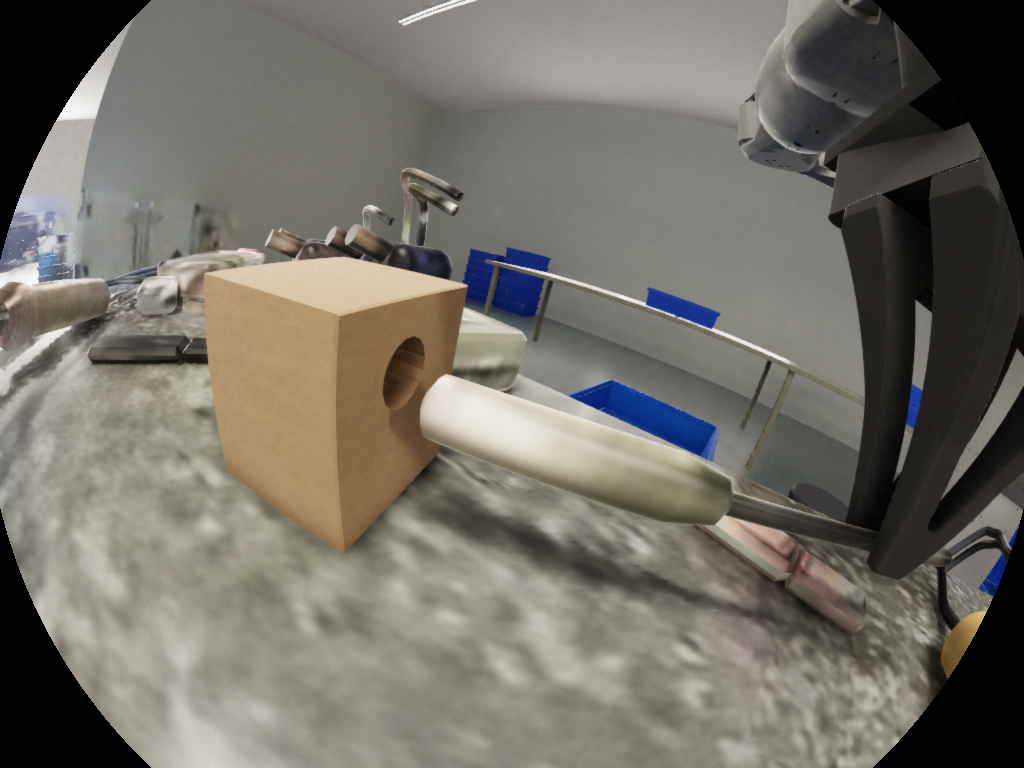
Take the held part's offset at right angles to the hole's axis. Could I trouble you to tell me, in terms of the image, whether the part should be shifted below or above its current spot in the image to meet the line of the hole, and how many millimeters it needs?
Above, 4.0 mm
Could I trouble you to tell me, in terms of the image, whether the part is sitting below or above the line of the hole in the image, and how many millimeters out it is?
Below, 4.0 mm
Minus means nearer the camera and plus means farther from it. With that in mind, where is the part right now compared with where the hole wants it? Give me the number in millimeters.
-0.9 mm
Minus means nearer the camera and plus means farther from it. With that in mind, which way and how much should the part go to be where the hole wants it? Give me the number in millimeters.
+0.9 mm
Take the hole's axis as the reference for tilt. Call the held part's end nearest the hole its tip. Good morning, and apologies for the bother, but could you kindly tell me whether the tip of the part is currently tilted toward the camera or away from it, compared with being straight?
Away
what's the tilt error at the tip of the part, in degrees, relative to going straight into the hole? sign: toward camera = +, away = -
-4°
